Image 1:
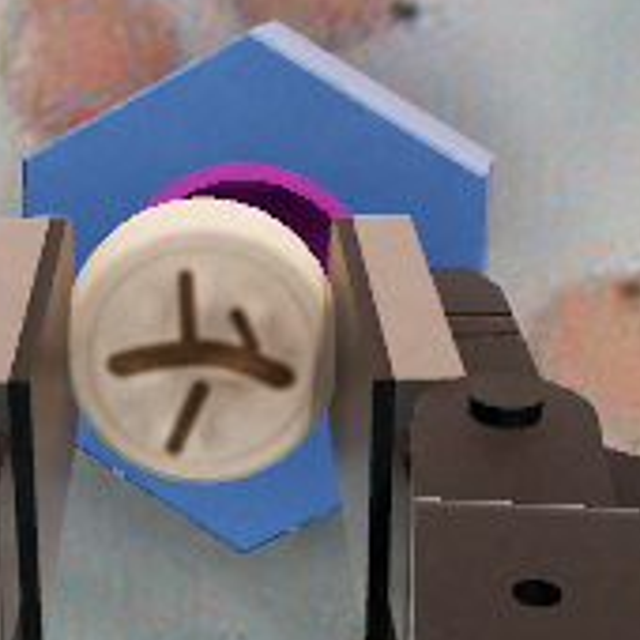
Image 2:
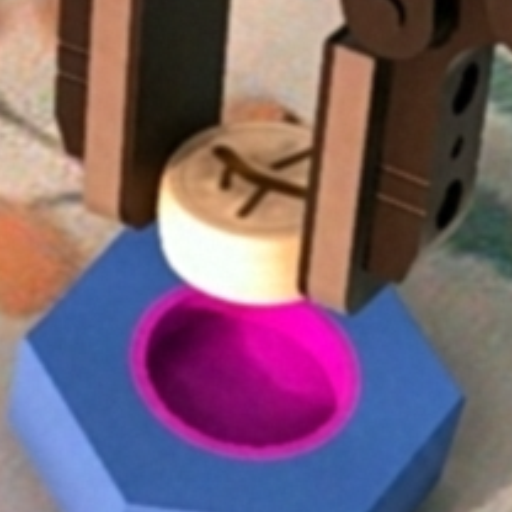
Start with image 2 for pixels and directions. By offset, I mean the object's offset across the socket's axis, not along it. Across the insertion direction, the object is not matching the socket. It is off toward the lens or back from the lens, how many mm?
Toward the lens, 3.0 mm.
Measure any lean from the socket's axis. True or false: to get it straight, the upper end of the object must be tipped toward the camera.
True
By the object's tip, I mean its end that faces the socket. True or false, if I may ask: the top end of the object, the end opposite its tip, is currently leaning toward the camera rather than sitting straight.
False
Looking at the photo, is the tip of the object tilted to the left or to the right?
To the right.
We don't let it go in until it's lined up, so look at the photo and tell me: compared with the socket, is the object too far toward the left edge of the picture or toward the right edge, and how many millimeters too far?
Toward the left edge, 1.9 mm
